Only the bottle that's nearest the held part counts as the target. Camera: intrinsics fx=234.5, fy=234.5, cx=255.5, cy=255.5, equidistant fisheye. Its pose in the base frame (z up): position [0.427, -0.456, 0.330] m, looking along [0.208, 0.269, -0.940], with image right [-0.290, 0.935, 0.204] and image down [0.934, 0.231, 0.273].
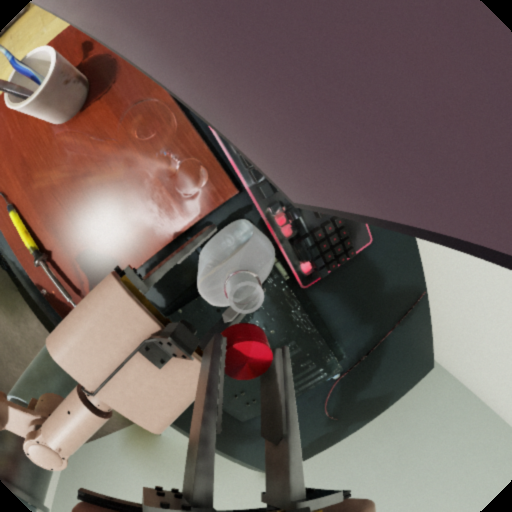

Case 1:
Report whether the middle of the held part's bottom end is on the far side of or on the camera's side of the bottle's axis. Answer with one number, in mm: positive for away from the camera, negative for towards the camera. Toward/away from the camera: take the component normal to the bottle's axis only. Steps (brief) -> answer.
Leading end at (242, 343), bottle at (246, 298)
Gap along the axis ≈ 28.9 mm
Pushed straight on, it lands at (236, 319)
Its miss has a component of 17.4 px away from the camera
Scale that way ≈ 1.23 px/mm
Offset = 17.4 / 1.23 = 14.1 mm
Answer: 14.1
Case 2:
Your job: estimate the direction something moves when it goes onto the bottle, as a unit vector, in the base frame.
[0.00, 0.00, -1.00]
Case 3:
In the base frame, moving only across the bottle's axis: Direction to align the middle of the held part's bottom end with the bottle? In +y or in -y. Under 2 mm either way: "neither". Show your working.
Move right ≈ 11.5 mm, along [-0.51, 0.86, 0.00]
Move away from the camera ≈ -14.2 mm, along [0.86, 0.51, 0.00]
y: 11.5 × 0.86 + -14.2 × 0.51 = 2.6 mm
Answer: +y
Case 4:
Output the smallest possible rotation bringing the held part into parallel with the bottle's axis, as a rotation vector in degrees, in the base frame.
[0, 0, 0]
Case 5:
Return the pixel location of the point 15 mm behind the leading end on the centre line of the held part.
(246, 359)
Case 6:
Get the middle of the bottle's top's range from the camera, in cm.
16.2 cm
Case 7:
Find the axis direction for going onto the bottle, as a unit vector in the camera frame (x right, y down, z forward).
[-0.20, -0.27, 0.94]
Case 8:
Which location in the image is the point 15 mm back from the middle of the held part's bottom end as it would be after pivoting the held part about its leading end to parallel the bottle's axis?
(246, 359)
